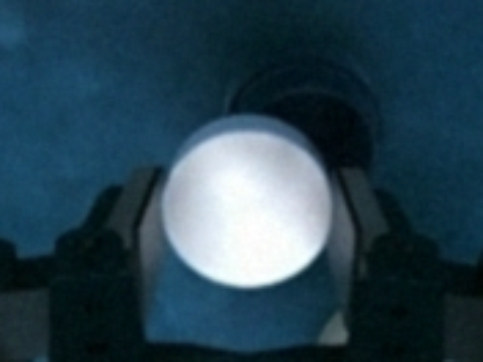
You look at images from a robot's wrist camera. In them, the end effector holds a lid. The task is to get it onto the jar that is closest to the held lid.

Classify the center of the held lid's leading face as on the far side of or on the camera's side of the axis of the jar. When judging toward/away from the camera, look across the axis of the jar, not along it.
far side
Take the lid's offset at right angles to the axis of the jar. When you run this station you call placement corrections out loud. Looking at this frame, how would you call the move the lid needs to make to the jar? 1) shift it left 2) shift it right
2
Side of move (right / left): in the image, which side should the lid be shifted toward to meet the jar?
Right
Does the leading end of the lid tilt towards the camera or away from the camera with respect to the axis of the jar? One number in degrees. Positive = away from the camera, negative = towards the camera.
8
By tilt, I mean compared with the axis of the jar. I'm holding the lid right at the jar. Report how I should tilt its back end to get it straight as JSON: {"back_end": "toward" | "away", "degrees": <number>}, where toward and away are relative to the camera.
{"back_end": "away", "degrees": 8}
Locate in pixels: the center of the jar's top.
(307,153)
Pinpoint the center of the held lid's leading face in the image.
(248,192)
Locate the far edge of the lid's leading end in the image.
(255,264)
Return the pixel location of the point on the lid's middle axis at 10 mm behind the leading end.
(247,209)
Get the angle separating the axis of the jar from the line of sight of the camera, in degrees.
28
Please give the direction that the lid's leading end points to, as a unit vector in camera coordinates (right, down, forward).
[-0.01, -0.33, 0.94]
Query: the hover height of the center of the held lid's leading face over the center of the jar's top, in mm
4
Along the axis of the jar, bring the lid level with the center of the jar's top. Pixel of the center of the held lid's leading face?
(248,185)
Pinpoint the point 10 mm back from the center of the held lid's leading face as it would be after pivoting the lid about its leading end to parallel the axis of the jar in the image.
(248,214)
